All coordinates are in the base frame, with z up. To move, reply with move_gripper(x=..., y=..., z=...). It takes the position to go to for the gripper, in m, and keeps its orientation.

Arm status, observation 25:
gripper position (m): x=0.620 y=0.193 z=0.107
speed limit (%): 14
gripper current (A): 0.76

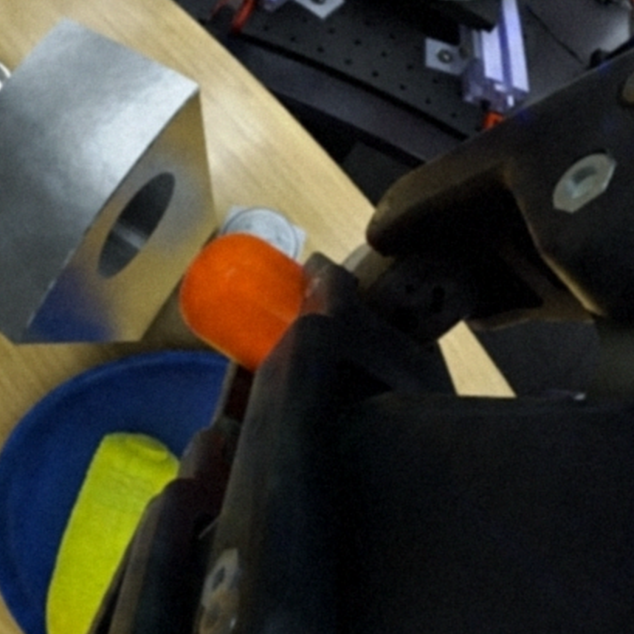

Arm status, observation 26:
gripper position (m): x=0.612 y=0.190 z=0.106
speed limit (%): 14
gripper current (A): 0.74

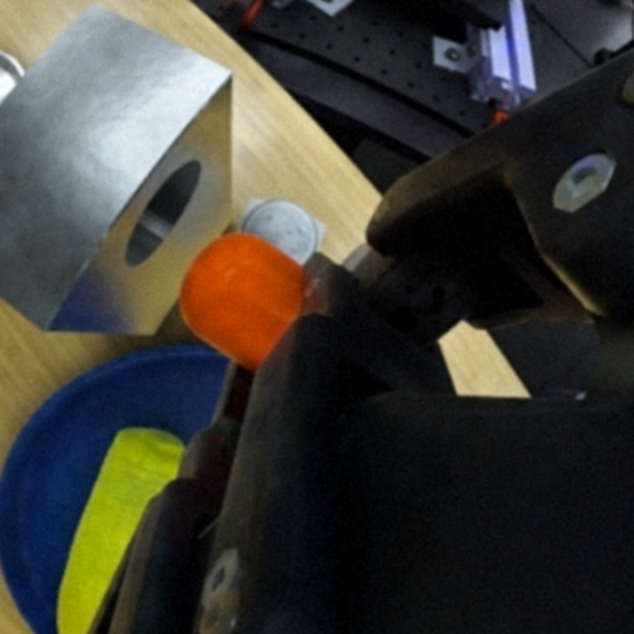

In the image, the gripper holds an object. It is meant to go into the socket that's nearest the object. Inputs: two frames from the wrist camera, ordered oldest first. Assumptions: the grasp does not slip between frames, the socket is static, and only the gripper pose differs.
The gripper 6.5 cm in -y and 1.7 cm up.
move_gripper(x=0.612, y=0.125, z=0.123)
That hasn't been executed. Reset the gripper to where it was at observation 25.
move_gripper(x=0.620, y=0.193, z=0.107)
